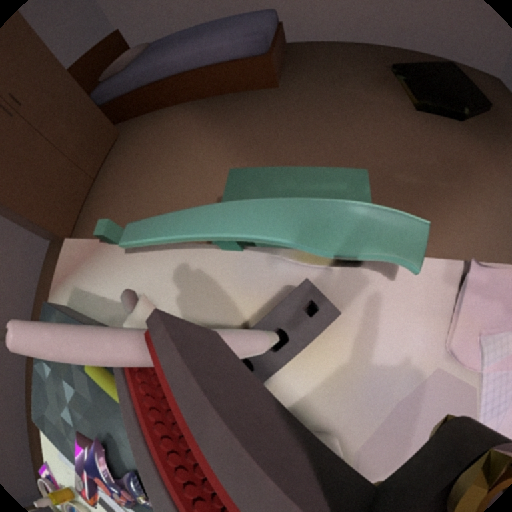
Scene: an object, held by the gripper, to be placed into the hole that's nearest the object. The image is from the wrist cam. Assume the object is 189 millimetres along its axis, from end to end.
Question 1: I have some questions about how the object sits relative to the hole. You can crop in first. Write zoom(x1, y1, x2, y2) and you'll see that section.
zoom(230, 280, 330, 380)
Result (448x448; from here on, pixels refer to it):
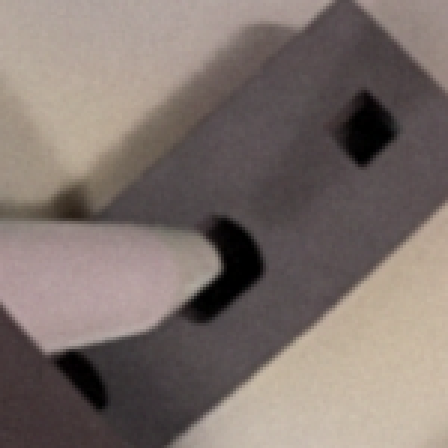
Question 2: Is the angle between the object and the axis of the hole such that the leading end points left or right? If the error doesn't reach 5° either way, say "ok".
right
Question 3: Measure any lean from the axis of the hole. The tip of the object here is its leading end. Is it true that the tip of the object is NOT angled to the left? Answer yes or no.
yes
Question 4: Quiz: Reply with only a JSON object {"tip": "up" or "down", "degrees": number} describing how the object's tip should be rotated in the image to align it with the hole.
{"tip": "down", "degrees": 2}
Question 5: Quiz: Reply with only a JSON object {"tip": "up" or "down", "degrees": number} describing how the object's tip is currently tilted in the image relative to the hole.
{"tip": "up", "degrees": 2}
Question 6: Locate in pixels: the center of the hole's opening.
(207, 269)
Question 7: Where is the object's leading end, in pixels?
(192, 271)
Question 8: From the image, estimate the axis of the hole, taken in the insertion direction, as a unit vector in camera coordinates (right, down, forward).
[0.23, 0.33, 0.92]
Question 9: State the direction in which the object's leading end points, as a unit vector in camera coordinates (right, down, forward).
[0.40, 0.29, 0.87]
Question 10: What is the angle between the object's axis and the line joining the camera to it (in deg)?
19
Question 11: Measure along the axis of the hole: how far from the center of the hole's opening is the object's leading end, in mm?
Unclear from nearly end-on: probably 5 to 23 mm. A side view would settle it.
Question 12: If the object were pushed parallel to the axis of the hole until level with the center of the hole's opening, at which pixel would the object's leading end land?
(205, 270)
